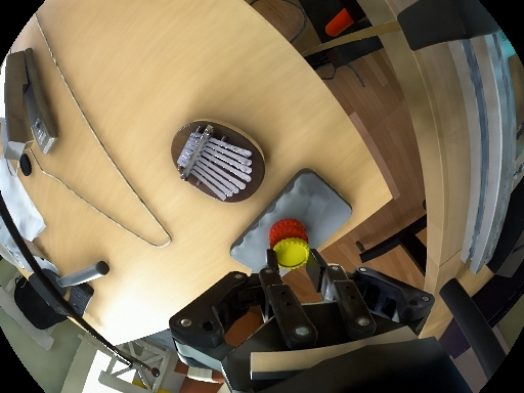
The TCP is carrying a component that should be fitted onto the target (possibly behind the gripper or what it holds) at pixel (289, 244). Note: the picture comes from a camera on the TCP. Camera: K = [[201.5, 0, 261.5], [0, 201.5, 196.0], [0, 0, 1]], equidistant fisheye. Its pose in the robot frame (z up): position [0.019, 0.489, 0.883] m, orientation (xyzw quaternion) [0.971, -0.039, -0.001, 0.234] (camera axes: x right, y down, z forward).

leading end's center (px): (290, 251)
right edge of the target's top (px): (308, 240)
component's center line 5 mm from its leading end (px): (291, 255)
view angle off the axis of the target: 42°
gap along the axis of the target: 0.3 mm
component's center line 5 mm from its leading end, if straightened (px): (291, 256)
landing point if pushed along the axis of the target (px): (290, 251)
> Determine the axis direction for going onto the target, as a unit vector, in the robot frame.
[0.00, 0.00, -1.00]
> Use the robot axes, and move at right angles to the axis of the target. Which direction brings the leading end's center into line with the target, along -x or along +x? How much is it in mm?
-x, 1.1 mm
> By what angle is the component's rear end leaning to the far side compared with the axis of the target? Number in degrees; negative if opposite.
0
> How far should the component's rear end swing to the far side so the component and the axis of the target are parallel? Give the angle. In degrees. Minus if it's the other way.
0
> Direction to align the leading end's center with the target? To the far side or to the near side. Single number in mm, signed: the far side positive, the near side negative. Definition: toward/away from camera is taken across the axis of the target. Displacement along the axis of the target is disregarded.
-7.9
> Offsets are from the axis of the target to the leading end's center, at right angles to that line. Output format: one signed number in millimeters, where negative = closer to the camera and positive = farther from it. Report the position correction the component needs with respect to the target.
-7.9
